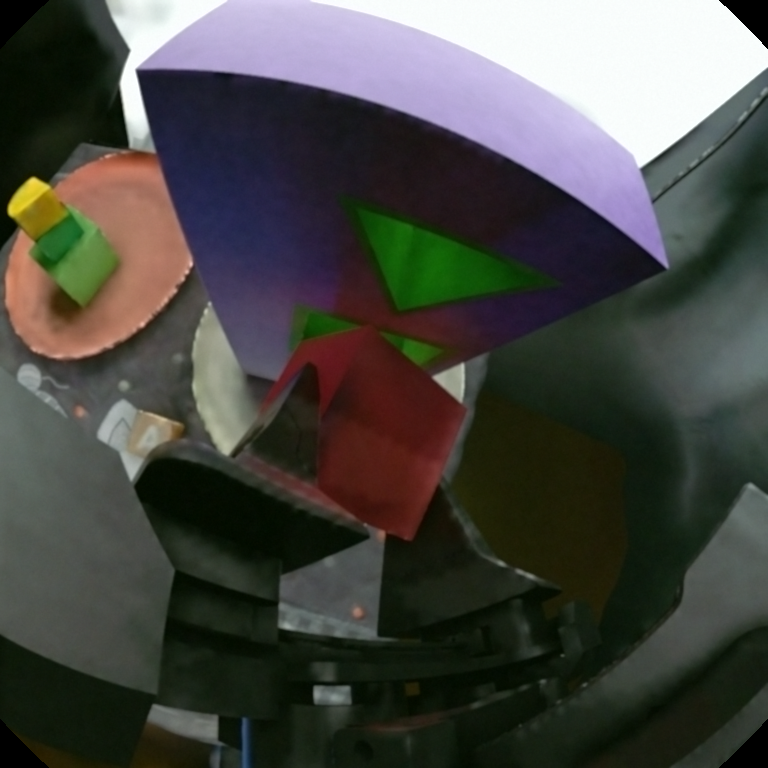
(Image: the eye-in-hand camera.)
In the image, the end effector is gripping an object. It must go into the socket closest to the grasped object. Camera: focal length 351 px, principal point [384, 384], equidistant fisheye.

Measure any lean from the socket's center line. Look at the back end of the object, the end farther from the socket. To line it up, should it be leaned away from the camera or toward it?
Away
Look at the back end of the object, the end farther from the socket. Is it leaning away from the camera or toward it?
Toward it
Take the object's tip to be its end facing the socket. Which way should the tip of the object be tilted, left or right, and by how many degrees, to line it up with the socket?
Left, 15 degrees
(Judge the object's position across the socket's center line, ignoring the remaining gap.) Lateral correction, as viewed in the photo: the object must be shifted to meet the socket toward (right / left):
Left
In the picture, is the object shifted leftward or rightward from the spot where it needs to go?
It's shifted rightward.
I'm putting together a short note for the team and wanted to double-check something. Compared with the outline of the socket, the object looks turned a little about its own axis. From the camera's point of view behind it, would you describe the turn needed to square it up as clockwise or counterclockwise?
Counterclockwise
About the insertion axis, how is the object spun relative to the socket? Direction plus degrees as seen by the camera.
CW 22°
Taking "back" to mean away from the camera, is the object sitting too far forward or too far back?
too far forward
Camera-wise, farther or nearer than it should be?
Nearer
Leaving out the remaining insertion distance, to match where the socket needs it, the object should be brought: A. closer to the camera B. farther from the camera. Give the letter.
B
